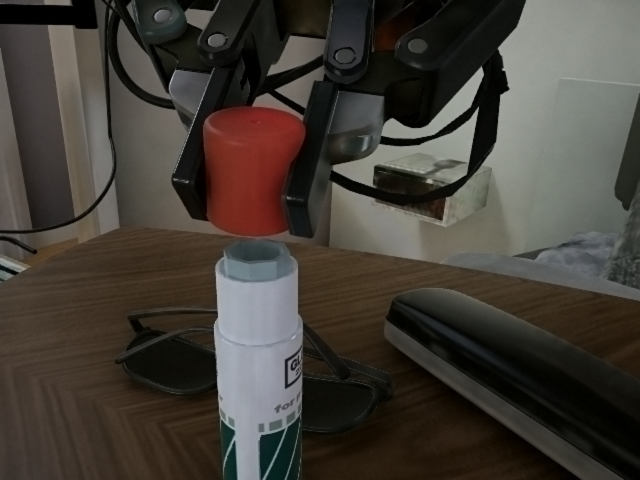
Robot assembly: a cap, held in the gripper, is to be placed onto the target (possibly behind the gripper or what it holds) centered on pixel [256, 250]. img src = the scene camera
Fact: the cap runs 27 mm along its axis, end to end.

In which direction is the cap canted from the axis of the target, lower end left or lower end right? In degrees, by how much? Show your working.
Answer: Lower end at (254,212)
20 mm back along its center line: (255,145)
If it were straight, that would be at (252,141)
The difference has a component of 2.6 px right
At about 3.84 px/mm, that's 2.6 / 3.84 = 0.7 mm
Its back end leans asin(0.7 / 20) = 2° that way, so its lower end points left
Final answer: Left, 2°
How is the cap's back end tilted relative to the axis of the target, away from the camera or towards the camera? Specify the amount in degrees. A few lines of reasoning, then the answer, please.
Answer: If it were straight, the cap would be seen about 71° from end-on
It's seen about 61° from end-on
Its back end leans 71 - 61 = 10° towards the camera, so its lower end points away from the camera
Final answer: Towards, 10°
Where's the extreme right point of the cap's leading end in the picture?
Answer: (301,212)
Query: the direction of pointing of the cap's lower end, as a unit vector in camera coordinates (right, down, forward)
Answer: [-0.07, 0.85, 0.52]
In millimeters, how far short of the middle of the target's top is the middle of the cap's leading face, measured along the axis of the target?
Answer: 10.4 mm
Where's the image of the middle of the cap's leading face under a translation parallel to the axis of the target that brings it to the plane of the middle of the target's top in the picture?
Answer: (255,246)
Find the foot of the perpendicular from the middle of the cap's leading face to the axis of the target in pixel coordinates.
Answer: (255,215)
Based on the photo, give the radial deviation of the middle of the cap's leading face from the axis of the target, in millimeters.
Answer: 2.4 mm
